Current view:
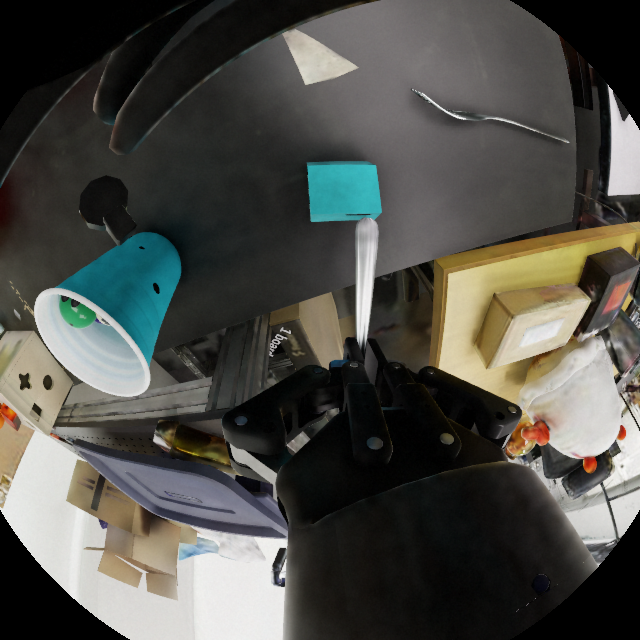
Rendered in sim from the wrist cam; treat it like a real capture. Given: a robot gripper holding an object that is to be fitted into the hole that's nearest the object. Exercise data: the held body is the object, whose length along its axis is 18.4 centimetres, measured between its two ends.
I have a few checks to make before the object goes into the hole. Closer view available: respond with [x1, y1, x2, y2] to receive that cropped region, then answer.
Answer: [320, 180, 420, 280]
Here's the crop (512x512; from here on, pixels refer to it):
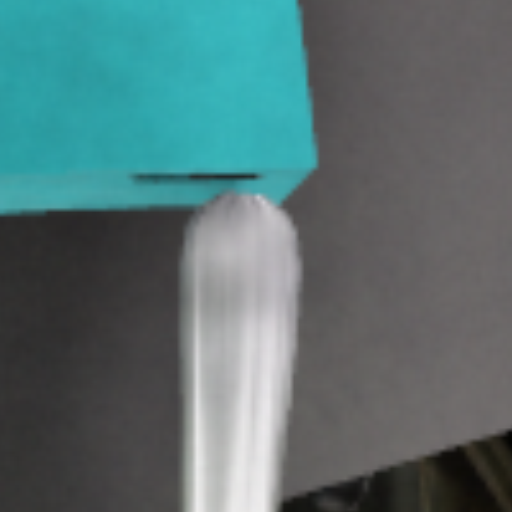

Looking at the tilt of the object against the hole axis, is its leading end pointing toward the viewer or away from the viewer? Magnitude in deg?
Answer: Toward, 1°

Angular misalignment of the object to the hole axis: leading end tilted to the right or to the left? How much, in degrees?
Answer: Right, 6°

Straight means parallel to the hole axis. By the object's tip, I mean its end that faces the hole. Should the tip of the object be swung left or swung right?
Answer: It should be swung left.

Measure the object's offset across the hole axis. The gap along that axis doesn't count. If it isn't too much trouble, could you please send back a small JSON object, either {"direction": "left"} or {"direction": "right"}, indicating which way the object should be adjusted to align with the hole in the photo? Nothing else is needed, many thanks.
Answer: {"direction": "left"}

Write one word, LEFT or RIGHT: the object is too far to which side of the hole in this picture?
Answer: RIGHT

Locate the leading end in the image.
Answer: (242, 194)

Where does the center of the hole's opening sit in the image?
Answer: (193, 178)

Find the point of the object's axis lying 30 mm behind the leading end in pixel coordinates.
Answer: (237, 428)

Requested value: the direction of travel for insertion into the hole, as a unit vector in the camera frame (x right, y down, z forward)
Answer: [-0.07, -0.99, -0.13]

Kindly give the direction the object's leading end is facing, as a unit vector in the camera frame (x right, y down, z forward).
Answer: [0.03, -0.99, -0.17]

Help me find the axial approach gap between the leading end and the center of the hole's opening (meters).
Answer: 0.0025 m

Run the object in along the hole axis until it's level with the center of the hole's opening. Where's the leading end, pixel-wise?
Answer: (240, 175)

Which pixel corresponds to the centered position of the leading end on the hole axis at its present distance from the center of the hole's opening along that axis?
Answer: (195, 196)
